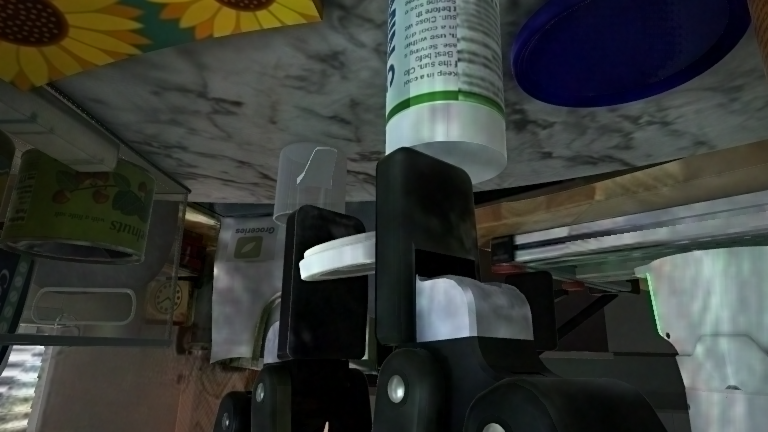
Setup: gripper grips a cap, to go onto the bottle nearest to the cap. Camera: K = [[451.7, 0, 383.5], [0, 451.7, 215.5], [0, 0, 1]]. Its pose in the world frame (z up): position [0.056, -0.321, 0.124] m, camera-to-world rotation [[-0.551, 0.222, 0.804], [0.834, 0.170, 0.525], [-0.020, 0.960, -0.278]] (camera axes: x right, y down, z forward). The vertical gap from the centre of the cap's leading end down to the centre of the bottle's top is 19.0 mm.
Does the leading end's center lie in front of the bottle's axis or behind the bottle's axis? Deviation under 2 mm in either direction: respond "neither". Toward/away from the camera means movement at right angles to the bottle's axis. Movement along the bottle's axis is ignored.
neither
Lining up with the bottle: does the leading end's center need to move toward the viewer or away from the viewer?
Away
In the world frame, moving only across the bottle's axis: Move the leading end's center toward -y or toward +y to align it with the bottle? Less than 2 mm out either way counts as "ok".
+y
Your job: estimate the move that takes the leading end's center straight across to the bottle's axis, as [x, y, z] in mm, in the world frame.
[-9.4, 14.4, 0.0]
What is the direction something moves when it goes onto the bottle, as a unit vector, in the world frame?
[0.00, 0.00, -1.00]
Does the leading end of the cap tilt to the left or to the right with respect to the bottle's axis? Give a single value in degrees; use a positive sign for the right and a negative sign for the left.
-11.2
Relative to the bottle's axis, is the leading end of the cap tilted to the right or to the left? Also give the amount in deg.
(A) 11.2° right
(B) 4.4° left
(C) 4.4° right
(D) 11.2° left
D
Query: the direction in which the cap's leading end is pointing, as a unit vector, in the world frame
[0.04, -0.21, -0.98]
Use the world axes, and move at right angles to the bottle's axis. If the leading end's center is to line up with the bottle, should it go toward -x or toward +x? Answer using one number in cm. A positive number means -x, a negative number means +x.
0.9
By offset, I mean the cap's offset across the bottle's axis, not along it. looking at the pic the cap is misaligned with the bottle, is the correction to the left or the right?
to the right
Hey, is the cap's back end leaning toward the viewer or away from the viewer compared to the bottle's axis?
Away
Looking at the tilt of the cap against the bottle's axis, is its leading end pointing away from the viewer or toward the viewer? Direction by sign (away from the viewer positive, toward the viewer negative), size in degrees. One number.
-5.4
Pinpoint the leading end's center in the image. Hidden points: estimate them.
(371, 242)
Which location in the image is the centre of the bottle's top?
(445, 167)
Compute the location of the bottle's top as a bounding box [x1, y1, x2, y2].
[385, 141, 507, 187]
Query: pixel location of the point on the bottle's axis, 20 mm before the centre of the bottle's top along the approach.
(446, 248)
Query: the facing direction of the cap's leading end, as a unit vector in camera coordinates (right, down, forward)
[-0.18, -0.96, 0.19]
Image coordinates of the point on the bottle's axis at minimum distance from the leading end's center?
(446, 244)
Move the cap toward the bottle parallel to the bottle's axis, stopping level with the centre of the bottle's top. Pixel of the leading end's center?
(374, 165)
